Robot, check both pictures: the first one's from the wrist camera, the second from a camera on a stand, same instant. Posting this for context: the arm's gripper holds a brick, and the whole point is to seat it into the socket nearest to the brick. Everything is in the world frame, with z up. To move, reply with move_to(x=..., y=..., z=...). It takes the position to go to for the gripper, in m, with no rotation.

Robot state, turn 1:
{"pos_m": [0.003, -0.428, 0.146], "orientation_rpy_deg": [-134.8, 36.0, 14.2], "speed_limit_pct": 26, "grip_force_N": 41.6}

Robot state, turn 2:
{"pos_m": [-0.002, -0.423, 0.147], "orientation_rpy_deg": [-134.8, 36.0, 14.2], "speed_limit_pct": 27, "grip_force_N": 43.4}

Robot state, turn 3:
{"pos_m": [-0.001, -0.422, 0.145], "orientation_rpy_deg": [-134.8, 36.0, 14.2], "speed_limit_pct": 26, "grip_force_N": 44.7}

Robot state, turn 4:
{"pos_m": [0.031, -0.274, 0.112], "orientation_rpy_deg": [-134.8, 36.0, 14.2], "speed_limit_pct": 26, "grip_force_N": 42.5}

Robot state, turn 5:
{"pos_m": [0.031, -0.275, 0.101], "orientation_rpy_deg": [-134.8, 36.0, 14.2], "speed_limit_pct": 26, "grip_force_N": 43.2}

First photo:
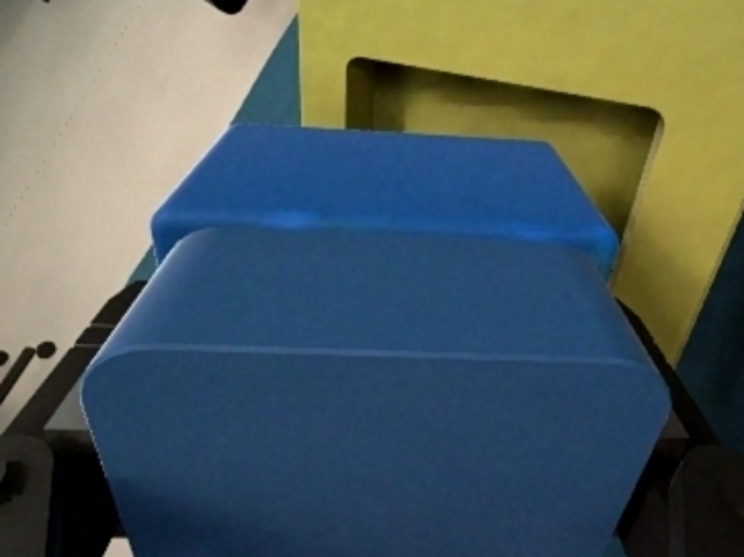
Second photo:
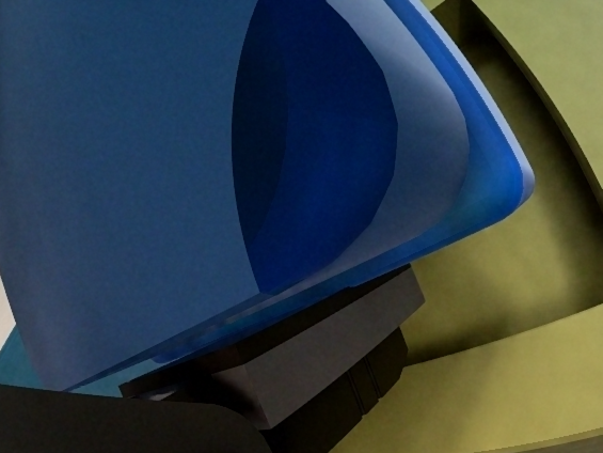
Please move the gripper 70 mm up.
move_to(x=0.031, y=-0.275, z=0.171)

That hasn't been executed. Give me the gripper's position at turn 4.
[0.031, -0.274, 0.112]

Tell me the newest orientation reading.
[-134.8, 36.0, 14.2]
